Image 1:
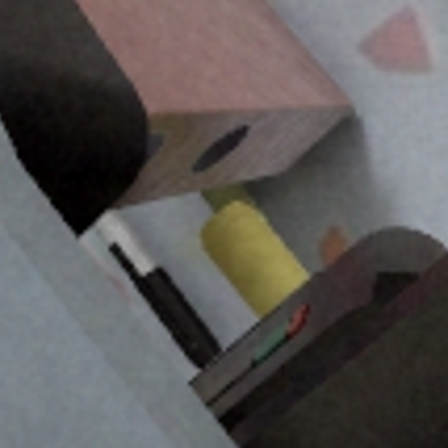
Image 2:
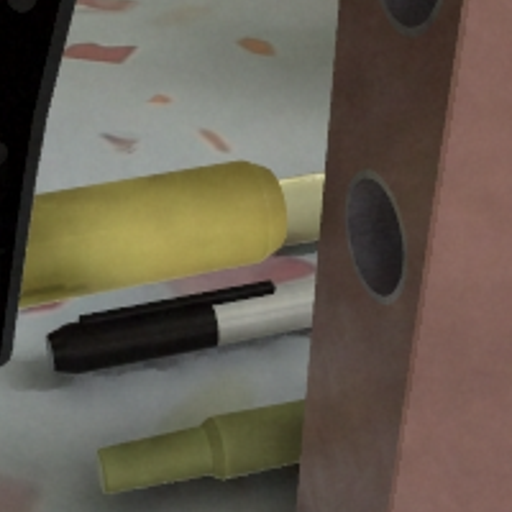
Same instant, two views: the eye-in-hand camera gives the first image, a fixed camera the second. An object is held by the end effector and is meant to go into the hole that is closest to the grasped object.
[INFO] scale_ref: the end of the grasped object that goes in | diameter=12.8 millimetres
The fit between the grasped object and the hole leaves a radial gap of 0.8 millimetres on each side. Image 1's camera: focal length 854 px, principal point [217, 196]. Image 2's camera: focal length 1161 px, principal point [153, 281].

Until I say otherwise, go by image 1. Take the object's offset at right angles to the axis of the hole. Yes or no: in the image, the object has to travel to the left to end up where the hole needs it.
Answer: No

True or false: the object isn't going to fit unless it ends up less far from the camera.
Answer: True
